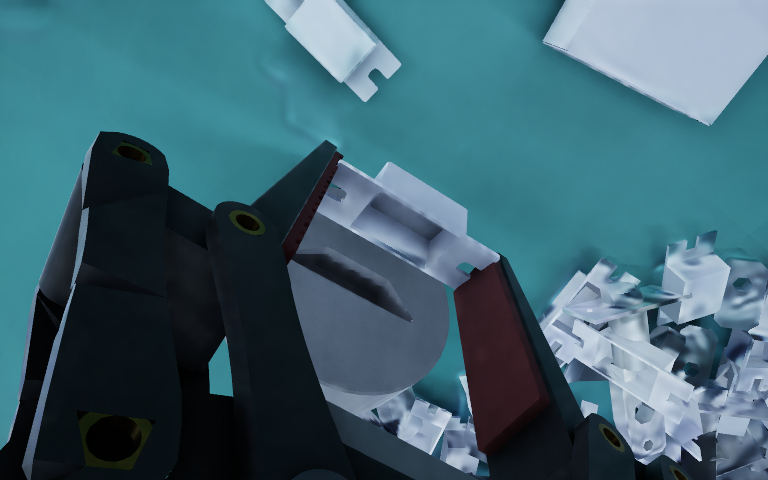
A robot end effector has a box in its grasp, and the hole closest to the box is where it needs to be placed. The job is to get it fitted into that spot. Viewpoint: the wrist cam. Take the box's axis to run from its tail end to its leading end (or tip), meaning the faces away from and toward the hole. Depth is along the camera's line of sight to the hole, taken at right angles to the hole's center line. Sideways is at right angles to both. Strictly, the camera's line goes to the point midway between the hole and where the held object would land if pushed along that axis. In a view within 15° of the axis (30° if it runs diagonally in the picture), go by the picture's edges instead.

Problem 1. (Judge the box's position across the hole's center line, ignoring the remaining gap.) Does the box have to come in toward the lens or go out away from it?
out
